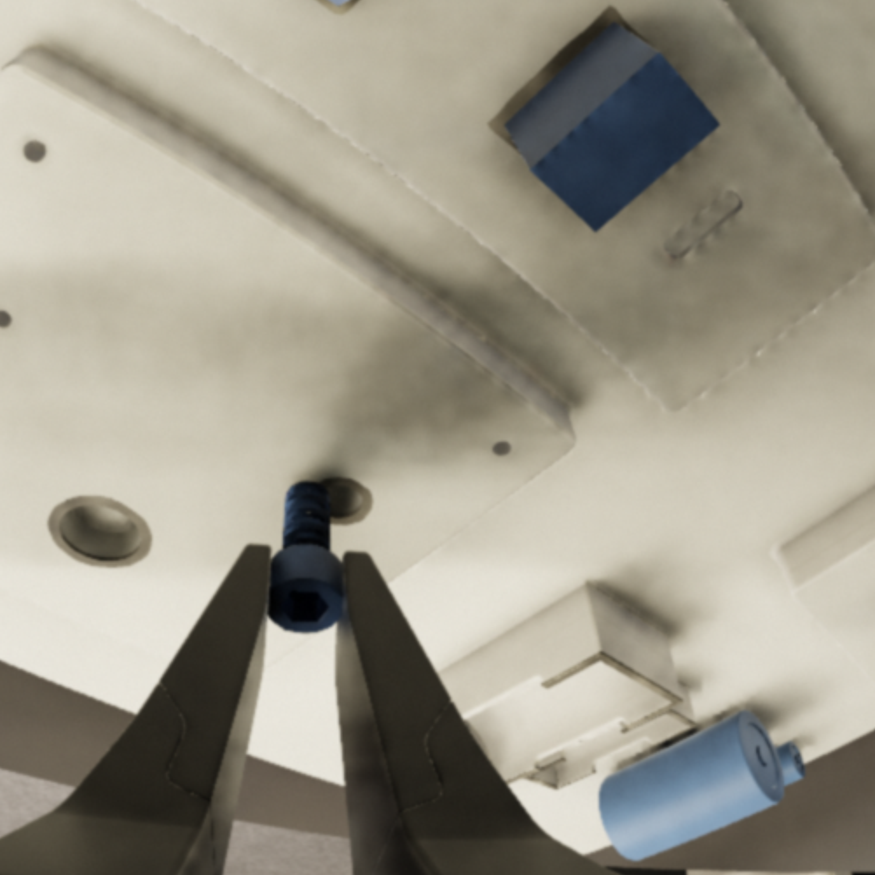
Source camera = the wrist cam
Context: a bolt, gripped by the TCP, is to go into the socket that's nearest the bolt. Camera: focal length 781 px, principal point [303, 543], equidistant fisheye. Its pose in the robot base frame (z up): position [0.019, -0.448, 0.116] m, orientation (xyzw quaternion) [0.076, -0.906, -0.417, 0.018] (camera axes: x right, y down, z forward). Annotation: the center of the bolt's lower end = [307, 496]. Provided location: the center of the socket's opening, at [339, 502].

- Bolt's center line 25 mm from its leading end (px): [305, 592]
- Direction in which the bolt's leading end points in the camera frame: [0.02, -0.66, 0.75]
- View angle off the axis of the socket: 46°
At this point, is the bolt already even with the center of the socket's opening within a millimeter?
Yes
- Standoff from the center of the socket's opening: 1 mm
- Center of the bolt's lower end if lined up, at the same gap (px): [339, 506]
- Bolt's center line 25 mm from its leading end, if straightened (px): [303, 607]
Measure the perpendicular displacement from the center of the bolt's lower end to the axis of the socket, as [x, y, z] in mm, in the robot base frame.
[-6.1, 1.4, 0.0]
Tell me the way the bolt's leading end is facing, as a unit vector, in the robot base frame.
[-0.01, 0.14, -0.99]
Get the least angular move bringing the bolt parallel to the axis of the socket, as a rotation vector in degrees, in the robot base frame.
[-8, -1, 0]
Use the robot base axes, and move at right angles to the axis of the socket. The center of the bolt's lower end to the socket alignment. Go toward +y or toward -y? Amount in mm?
+y, 1 mm
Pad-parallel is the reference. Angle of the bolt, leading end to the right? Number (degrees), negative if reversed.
0
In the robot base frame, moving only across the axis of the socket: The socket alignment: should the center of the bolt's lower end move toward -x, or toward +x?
-x
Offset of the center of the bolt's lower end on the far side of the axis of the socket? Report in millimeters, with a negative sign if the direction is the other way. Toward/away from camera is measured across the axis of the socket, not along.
-2
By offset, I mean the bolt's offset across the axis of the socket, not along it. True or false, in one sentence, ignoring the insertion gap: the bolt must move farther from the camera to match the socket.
True, it must move farther from the camera.
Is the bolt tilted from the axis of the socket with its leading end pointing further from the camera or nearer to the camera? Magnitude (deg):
Further, 8°
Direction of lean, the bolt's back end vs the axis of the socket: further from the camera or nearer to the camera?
Nearer
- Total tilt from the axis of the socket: 8°
